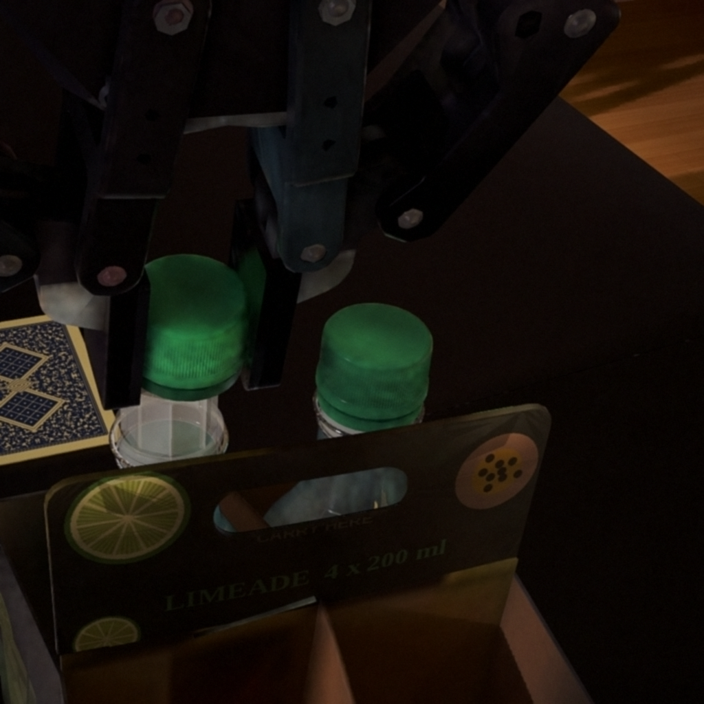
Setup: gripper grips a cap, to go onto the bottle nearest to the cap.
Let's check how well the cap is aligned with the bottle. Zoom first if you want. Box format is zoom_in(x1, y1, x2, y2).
zoom_in(60, 260, 260, 460)
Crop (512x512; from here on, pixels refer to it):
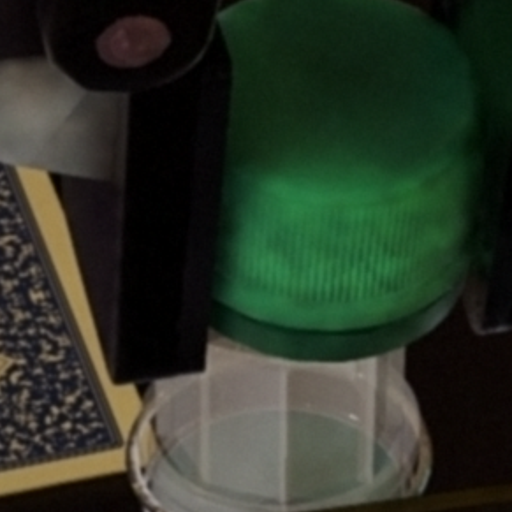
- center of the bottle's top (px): (281, 292)
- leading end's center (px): (317, 252)
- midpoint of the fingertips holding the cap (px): (310, 273)
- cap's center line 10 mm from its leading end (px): (324, 166)
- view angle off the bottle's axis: 51°
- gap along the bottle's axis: 5.0 mm
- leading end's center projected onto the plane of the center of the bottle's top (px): (317, 299)
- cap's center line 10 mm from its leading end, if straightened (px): (319, 154)
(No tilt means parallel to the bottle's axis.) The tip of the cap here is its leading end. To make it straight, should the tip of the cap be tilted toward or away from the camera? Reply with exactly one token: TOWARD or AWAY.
TOWARD
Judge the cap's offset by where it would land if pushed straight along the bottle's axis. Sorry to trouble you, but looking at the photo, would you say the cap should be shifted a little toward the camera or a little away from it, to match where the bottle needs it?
away
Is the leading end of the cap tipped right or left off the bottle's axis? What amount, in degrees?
2° left
